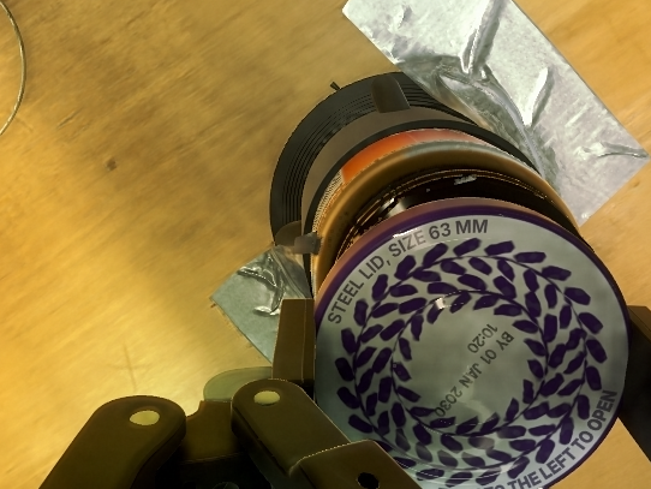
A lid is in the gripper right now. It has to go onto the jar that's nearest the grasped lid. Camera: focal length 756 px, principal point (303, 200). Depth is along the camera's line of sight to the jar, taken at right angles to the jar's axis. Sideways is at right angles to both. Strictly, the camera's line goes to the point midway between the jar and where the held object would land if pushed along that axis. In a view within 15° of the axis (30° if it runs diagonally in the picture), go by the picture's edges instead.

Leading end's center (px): (460, 346)
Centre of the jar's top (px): (469, 314)
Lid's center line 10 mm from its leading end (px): (470, 368)
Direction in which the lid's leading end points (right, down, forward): [-0.01, -0.23, 0.97]
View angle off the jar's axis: 21°
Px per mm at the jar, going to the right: 4.6
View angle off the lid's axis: 27°
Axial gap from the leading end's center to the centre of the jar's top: 6 mm
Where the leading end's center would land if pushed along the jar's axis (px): (455, 336)
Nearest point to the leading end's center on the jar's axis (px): (475, 324)

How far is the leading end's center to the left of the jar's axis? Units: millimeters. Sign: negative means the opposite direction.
+5

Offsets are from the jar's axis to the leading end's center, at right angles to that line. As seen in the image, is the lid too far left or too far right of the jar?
Too far left

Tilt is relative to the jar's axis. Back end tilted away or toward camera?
away

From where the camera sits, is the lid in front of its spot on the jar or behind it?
behind
